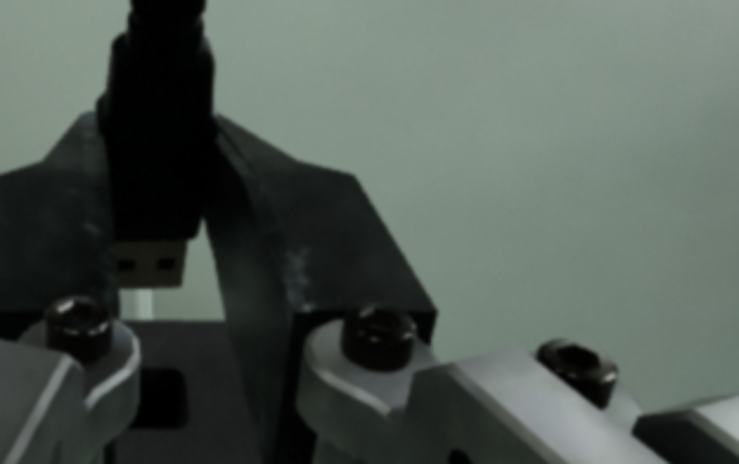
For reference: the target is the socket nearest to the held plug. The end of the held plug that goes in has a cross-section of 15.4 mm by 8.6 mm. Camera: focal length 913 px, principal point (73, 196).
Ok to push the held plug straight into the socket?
Not yet. Roll the held plug 3° clockwise, as seen from its top. Move the held plug 10 mm to the near side. Then push it straight in.

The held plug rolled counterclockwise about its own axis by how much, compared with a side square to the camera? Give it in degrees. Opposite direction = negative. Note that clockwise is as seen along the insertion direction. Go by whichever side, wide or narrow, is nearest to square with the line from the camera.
10
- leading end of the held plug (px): (142, 278)
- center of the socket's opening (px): (130, 397)
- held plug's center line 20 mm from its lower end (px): (150, 185)
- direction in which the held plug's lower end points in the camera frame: [-0.01, 0.71, 0.70]
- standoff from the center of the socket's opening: 18 mm
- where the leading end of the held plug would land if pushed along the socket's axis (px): (135, 347)
